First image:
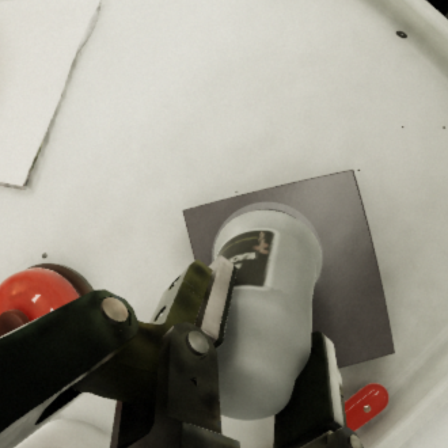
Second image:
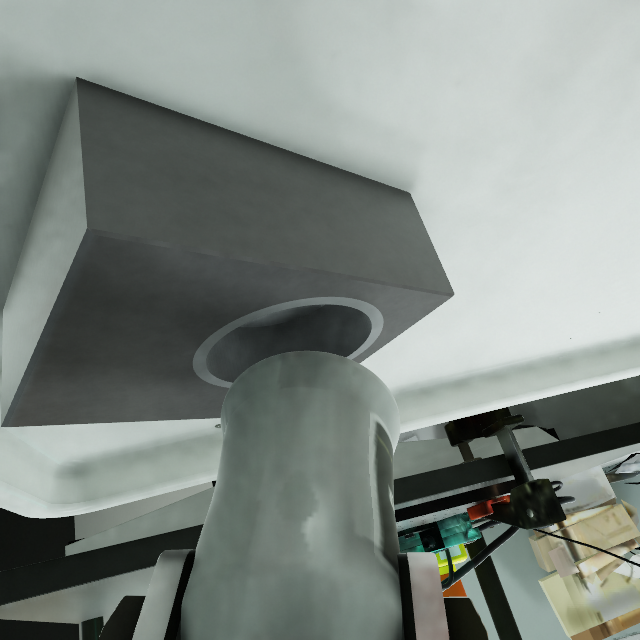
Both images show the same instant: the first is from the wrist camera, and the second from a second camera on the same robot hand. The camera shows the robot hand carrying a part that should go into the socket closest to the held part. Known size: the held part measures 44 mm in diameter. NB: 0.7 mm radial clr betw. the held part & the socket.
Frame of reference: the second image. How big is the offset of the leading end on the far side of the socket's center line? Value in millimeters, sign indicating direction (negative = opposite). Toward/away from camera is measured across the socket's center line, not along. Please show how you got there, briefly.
Leading end at x=310, y=420, socket at x=291, y=349
Gap along the axis ≈ 20.6 mm
Pushed straight in, it lands at x=291, y=347
Its miss has a component of 1.1 px toward the camera
Scale that way ≈ 1.5 px/mm
Offset = 1.1 / 1.5 = 0.7 mm
So: -0.7
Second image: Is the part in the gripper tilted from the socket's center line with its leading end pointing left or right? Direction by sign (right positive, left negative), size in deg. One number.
13
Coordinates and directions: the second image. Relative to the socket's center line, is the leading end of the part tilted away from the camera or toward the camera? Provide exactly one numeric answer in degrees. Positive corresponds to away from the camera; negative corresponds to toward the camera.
33
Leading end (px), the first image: x=267, y=257
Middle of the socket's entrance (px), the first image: x=267, y=257
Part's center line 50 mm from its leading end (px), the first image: x=250, y=344
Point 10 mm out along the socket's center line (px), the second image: x=299, y=383
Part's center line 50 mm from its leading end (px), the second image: x=293, y=628
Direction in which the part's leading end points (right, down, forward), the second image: [0.04, -0.53, 0.85]
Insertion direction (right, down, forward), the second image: [-0.26, -0.86, 0.44]
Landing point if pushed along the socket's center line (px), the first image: x=266, y=258
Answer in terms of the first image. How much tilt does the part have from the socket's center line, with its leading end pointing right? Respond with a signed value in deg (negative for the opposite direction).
8
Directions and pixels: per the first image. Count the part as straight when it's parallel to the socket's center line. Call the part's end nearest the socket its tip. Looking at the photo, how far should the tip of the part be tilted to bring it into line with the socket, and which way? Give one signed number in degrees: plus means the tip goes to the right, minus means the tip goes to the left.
-8°
